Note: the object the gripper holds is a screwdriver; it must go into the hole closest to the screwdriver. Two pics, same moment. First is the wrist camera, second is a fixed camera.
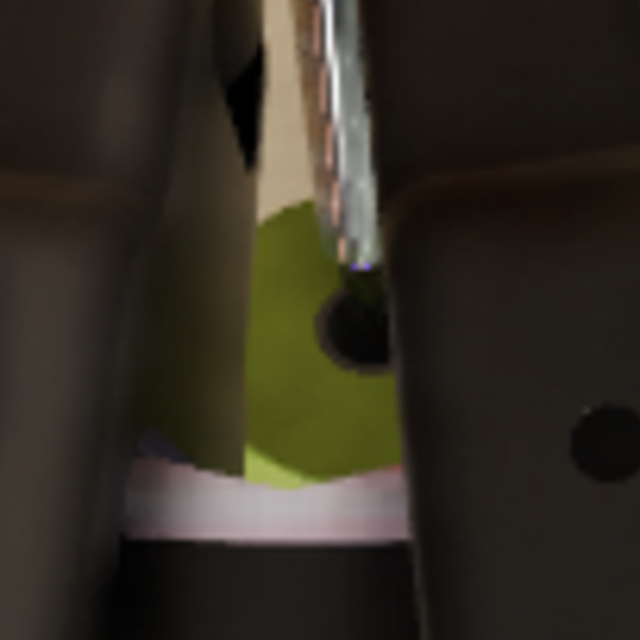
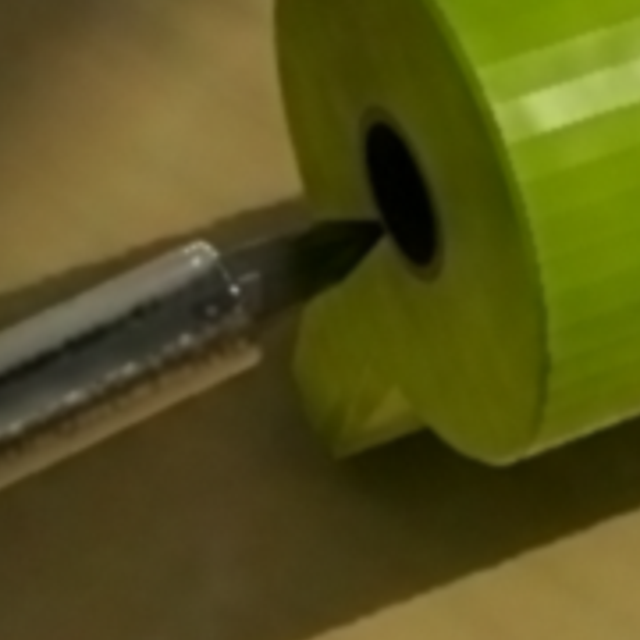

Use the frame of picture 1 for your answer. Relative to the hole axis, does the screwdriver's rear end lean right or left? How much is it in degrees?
1° left

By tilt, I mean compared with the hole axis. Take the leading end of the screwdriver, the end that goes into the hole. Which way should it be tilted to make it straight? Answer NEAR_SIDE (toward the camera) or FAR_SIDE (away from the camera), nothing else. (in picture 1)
FAR_SIDE

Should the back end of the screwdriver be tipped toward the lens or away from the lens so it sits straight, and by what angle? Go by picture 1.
Toward the lens, 8°

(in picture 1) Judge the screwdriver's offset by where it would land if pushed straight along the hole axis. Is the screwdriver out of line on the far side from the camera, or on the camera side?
On the far side from the camera, 2.2 mm.

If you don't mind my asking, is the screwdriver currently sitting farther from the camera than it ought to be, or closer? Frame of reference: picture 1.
farther
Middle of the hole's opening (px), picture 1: (374, 325)
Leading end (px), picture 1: (370, 303)
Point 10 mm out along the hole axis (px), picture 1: (372, 284)
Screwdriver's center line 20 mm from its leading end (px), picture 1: (360, 190)
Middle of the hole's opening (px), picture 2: (400, 194)
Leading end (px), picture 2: (382, 227)
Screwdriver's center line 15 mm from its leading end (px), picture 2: (196, 315)
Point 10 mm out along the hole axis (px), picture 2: (274, 236)
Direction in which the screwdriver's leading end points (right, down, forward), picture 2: [0.82, -0.45, 0.35]
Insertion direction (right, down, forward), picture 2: [0.83, -0.34, 0.45]
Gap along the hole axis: 1.7 mm
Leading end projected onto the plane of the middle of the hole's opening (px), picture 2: (403, 219)
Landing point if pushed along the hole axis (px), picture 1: (370, 310)
